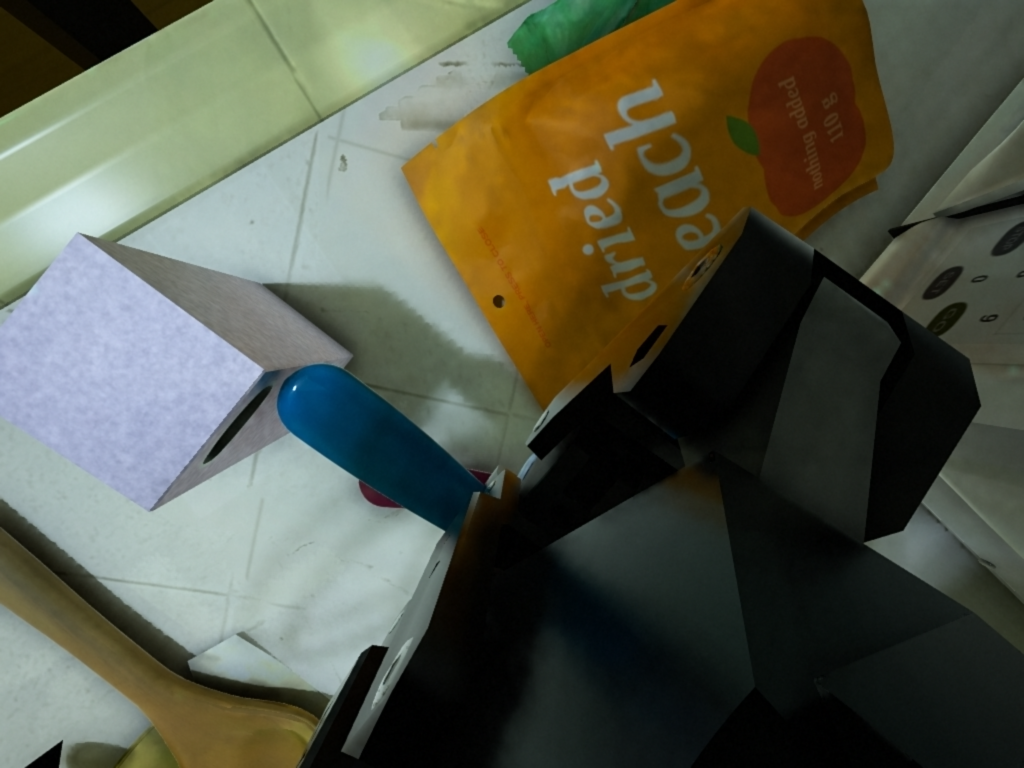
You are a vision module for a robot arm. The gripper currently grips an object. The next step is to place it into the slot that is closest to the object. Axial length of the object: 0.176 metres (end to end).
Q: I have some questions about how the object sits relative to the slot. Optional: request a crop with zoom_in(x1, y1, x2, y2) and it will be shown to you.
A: zoom_in(100, 150, 530, 580)
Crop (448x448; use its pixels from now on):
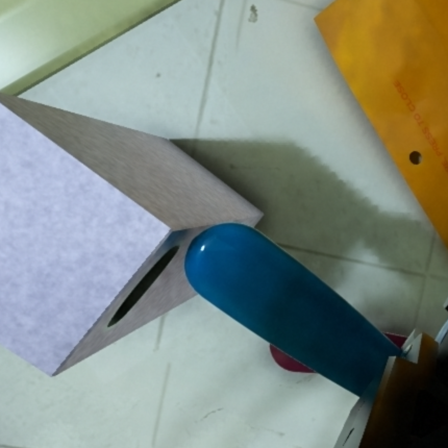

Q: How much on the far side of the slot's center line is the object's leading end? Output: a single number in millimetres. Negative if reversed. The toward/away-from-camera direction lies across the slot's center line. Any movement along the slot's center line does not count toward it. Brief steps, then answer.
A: Leading end at (194,238), slot at (143,285)
Gap along the axis ≈ 2.6 mm
Pushed straight in, it lands at (186,232)
Its miss has a component of 6.0 px towards the camera
Scale that way ≈ 0.92 px/mm
Offset = 6.0 / 0.92 = 6.5 mm
So: -6.5
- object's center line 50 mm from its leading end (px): (346,351)
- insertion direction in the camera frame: [-0.77, -0.62, -0.16]
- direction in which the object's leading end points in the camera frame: [-0.76, -0.63, -0.18]
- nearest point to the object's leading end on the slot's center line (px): (152,291)
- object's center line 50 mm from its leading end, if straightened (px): (347,351)
